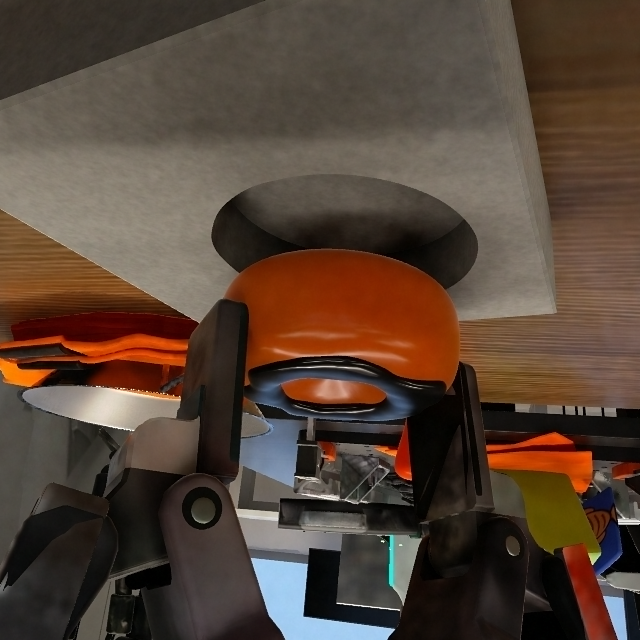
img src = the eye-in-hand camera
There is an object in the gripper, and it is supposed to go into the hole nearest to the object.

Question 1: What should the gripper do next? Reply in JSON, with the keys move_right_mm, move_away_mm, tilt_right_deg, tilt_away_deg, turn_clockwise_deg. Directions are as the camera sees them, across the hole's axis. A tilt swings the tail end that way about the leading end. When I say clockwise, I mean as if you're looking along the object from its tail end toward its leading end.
{"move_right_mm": 0.0, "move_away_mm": -15.6, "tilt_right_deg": -1, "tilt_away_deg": 2, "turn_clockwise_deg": 0}
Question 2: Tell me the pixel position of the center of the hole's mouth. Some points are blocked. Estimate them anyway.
(343, 254)
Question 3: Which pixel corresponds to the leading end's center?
(340, 298)
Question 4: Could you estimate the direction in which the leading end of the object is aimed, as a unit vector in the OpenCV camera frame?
[0.08, -0.92, 0.38]
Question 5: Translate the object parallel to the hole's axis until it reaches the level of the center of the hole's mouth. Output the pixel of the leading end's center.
(341, 282)
